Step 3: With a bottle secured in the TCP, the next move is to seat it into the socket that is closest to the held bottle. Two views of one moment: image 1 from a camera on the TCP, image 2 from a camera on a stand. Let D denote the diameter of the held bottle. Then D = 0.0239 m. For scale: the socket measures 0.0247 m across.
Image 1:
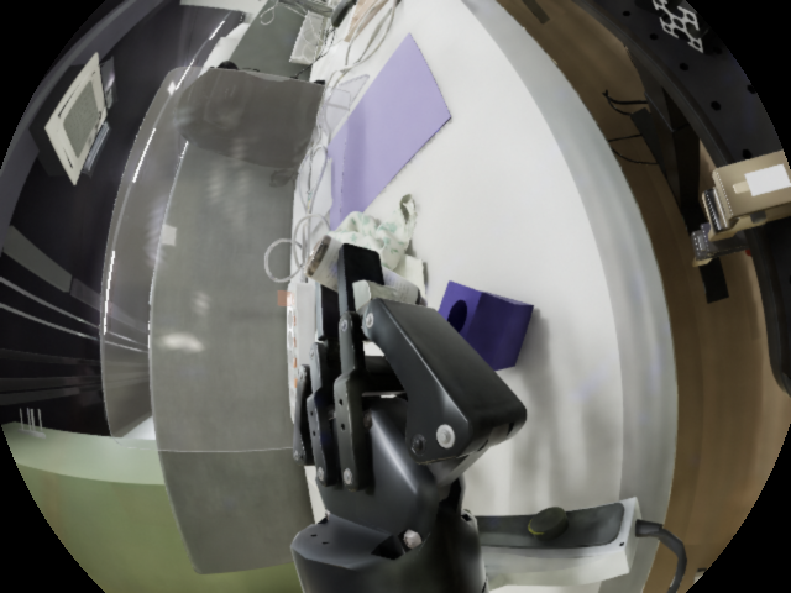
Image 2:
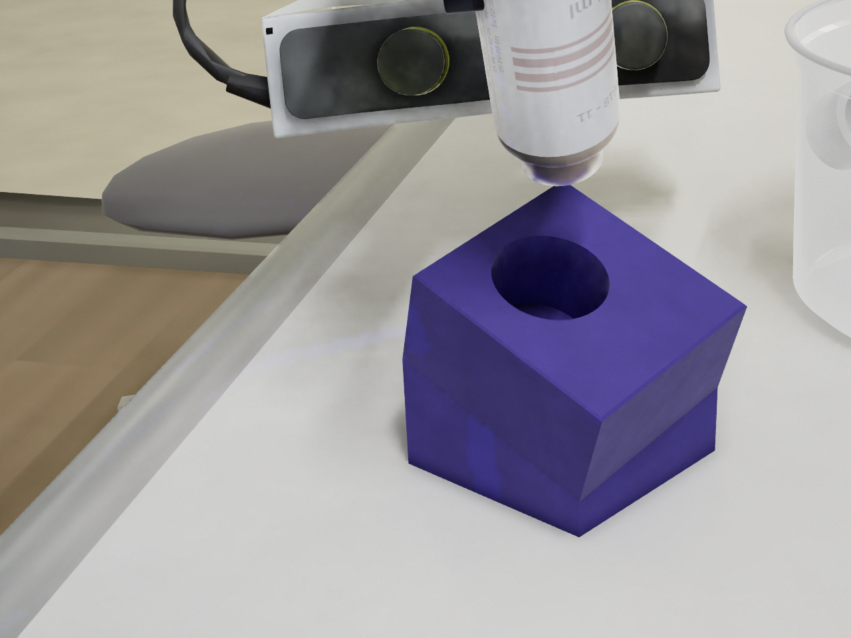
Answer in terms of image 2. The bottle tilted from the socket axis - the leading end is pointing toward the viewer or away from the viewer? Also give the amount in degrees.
4° away
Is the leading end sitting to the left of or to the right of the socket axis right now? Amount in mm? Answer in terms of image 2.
2.7 mm left
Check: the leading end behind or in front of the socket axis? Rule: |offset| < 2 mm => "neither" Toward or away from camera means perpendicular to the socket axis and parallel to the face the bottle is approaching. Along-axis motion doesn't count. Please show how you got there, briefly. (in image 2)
Image 2: leading end at (562, 158), socket at (550, 276)
Image 1: leading end at (418, 309), socket at (456, 317)
Let g be the gap along the axis, d the offset away from image 2's camera, and s the offset to the right in image 2
s ≈ -2.7 mm
In image 2 it looks 23.0 mm out along the axis: 0.73 g + 0.69 d = 23.0
In image 1 it looks 23.1 mm out along the axis: 0.88 g - 0.21 d + 0.42 s = 23.1
Solving: g = 28.3 mm, d = 3.4 mm
=> behind
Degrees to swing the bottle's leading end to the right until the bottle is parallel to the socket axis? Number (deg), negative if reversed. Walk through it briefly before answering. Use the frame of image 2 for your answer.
Leading end at (562, 158)
30 mm back along its center line: (546, 32)
If it were straight, that would be at (589, 30)
The difference has a component of 41.4 px to the left
At about 5.57 px/mm, that's 41.4 / 5.57 = 7.4 mm
Its rear end leans asin(7.4 / 30) = 14° that way, so its leading end points to the right
=> -14
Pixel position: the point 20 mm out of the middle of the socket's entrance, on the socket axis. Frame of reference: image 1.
(429, 309)
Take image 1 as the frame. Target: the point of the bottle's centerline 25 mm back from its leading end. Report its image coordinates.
(384, 291)
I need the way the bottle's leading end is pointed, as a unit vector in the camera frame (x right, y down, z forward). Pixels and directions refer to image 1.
[0.79, 0.42, 0.44]
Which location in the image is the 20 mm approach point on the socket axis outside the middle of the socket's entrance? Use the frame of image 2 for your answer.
(566, 204)
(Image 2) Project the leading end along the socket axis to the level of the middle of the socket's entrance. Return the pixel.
(540, 262)
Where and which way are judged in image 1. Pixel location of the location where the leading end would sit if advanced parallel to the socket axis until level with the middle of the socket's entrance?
(458, 321)
